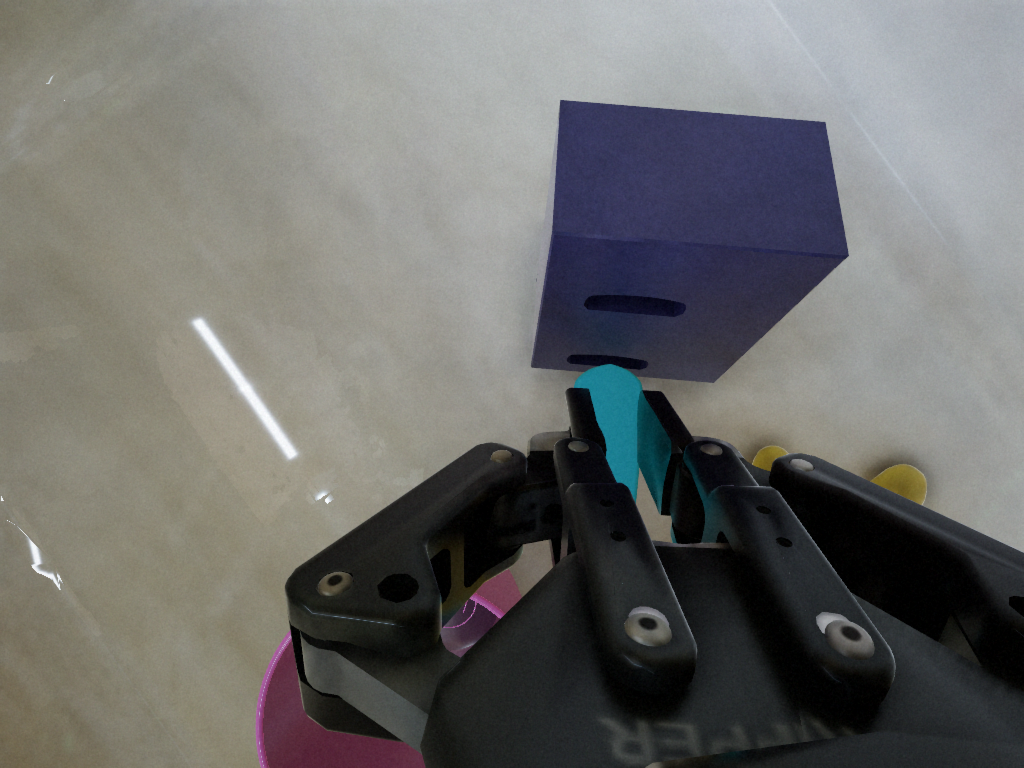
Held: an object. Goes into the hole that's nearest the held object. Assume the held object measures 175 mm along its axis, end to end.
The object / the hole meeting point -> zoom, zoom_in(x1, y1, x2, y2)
zoom_in(520, 310, 700, 490)
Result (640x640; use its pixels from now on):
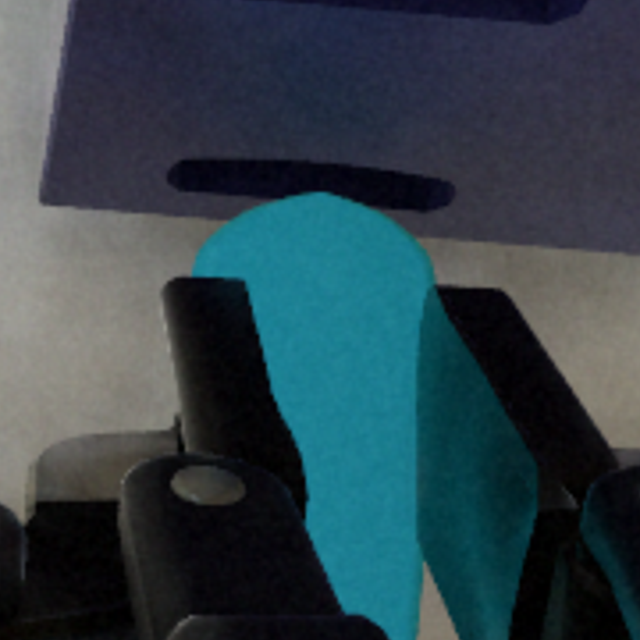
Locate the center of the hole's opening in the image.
(312, 182)
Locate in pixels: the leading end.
(315, 196)
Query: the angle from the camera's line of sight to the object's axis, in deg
79 degrees
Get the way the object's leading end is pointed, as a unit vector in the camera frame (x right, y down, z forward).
[0.04, -0.99, 0.15]
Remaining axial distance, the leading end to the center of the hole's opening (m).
0.0031 m
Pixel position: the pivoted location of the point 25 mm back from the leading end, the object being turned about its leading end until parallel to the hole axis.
(311, 461)
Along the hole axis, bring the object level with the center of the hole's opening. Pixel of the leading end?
(315, 165)
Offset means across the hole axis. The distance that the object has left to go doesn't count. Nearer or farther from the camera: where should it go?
farther
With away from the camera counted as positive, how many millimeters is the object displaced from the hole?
-3.8 mm
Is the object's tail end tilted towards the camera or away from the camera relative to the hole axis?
Away
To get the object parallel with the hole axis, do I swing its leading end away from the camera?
Yes
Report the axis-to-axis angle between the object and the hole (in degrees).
13 degrees
